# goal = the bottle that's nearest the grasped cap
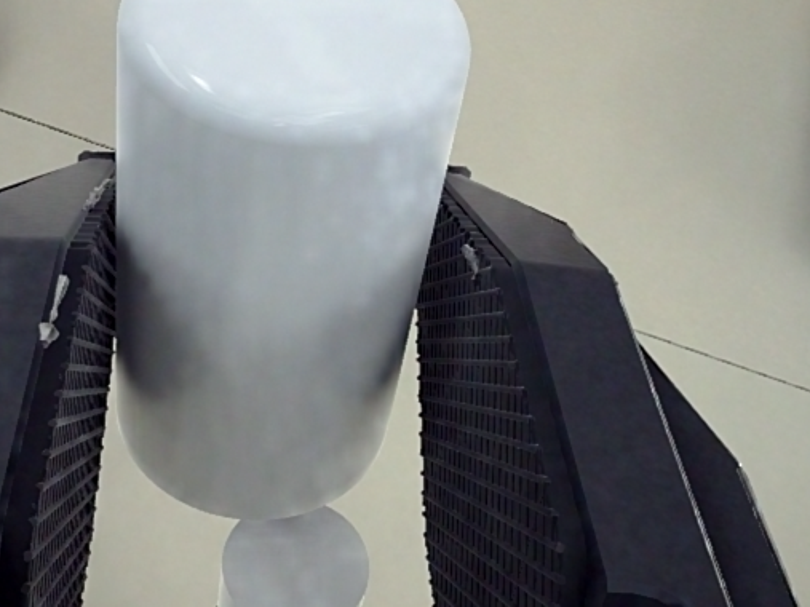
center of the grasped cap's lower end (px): [253, 404]
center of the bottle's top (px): [296, 559]
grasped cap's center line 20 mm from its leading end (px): [271, 247]
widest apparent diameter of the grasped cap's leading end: 272 px
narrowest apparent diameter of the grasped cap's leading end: 219 px
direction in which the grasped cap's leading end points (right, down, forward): [-0.12, 0.71, 0.69]
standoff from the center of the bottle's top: 18 mm
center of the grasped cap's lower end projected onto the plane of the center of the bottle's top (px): [242, 508]
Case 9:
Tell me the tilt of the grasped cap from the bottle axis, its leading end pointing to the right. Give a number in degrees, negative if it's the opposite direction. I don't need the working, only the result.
0
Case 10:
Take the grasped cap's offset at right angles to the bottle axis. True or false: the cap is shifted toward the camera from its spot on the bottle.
False
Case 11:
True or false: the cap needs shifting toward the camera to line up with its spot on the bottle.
True
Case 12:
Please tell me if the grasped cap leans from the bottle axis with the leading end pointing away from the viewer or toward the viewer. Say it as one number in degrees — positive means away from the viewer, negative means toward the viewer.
-1
